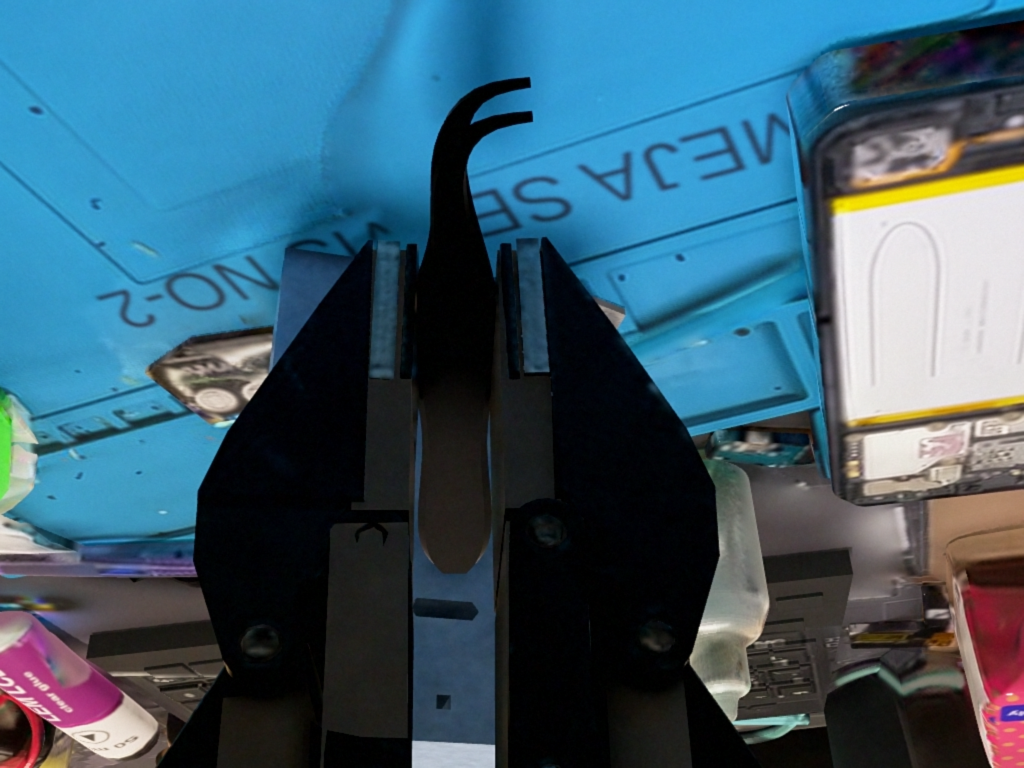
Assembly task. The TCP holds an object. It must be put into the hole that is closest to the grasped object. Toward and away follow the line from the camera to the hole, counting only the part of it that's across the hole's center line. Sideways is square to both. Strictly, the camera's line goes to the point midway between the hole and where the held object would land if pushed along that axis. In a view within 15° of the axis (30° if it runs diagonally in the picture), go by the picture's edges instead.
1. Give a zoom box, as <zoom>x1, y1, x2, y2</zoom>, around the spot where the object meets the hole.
<zoom>330, 410, 640, 720</zoom>
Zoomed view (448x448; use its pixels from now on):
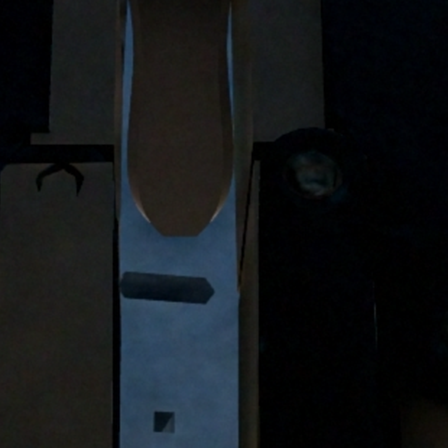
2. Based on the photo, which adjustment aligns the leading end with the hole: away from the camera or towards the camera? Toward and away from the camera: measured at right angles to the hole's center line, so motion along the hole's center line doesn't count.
away
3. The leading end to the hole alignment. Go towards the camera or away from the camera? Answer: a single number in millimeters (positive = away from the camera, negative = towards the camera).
3.4
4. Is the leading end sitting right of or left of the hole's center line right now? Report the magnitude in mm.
1.9 mm left
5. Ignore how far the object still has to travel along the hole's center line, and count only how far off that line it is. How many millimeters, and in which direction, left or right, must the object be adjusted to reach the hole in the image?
1.9 mm, right
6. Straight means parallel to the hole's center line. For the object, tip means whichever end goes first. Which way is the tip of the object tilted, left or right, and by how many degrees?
Right, 12 degrees
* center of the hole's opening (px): (165, 287)
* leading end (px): (179, 228)
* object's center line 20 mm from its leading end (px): (180, 144)
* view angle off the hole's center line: 25°
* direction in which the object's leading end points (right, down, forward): [-0.04, 0.60, 0.80]
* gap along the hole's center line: 24.0 mm
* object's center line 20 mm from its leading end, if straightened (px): (217, 155)
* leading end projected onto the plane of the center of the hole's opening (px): (141, 302)
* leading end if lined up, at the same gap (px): (205, 213)
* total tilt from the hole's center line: 13°
